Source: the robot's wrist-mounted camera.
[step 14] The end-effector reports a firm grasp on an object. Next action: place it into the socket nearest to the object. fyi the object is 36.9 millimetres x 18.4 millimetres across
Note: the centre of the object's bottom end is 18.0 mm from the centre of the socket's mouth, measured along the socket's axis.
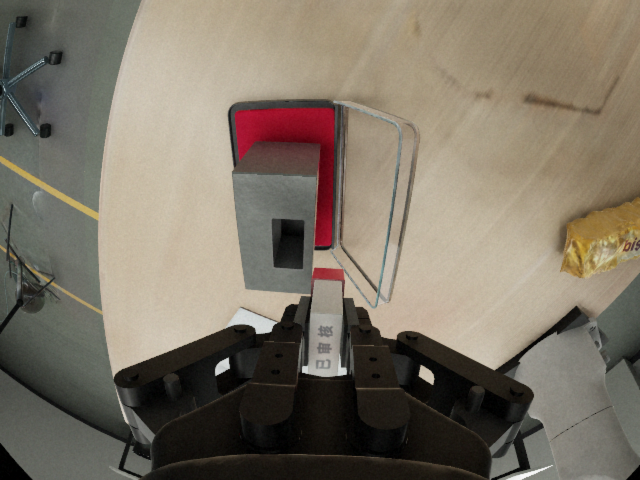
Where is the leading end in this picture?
[327, 296]

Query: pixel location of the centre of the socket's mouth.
[288, 245]

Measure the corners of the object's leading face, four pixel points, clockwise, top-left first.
[313, 267], [343, 268], [339, 323], [311, 321]

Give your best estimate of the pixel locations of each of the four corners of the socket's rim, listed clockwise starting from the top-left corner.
[271, 218], [304, 220], [303, 269], [273, 267]

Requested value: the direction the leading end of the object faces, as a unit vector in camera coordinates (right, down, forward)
[0.04, -0.18, 0.98]

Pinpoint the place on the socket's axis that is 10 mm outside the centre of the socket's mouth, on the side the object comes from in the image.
[286, 255]

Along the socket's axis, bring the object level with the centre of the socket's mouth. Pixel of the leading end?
[327, 277]

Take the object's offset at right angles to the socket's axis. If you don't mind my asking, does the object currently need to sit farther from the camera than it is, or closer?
closer

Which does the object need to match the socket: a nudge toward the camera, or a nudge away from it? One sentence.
It needs a nudge toward the camera.

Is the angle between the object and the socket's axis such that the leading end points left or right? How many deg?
right, 3.0°

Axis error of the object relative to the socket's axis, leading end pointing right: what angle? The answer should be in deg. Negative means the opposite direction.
3.0

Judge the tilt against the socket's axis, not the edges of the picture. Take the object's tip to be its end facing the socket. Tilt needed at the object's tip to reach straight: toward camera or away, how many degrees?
Toward, 24.7°

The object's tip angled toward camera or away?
away
